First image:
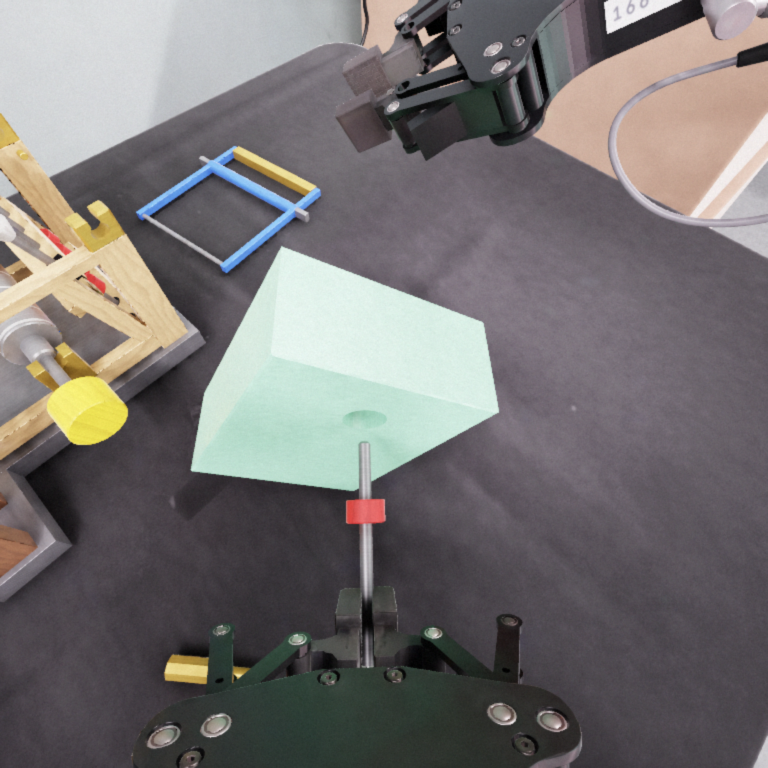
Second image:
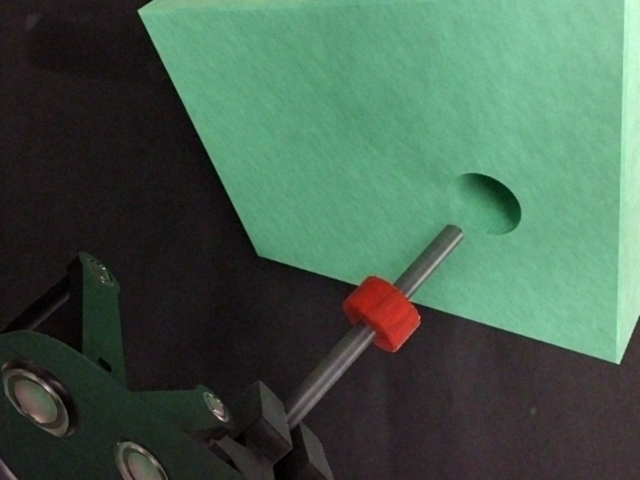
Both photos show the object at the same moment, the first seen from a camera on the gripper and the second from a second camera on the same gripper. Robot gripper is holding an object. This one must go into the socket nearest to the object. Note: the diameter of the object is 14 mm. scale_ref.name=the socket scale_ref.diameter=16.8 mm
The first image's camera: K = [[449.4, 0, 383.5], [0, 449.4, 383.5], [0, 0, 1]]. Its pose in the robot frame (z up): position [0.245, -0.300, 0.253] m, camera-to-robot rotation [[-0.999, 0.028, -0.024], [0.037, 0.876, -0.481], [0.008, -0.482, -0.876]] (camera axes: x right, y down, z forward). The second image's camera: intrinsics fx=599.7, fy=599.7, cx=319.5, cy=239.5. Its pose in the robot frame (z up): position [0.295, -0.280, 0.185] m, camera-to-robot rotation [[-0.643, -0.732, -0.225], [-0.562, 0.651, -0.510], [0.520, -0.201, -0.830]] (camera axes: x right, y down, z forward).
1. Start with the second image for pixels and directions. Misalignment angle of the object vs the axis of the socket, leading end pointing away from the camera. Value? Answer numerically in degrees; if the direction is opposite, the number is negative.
-13
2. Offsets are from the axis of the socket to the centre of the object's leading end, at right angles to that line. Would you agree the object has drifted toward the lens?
No
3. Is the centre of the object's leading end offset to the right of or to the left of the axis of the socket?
left
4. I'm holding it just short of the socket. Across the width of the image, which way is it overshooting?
To the left.
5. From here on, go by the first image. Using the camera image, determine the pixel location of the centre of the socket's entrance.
(364, 419)
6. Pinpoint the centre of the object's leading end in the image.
(364, 441)
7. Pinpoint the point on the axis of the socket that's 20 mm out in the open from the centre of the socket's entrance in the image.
(365, 471)
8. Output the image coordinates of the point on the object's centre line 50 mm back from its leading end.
(366, 586)
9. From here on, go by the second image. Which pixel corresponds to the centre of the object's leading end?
(457, 229)
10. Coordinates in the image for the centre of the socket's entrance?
(483, 204)
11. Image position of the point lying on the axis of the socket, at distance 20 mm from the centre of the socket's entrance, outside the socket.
(440, 267)
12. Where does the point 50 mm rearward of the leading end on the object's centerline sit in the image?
(294, 409)
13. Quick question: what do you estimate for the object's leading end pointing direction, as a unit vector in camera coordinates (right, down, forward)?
[0.68, -0.68, 0.29]
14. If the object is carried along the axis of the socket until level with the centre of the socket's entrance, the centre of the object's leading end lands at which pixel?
(472, 207)
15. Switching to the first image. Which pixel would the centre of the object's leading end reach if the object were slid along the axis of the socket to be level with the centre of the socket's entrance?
(363, 422)
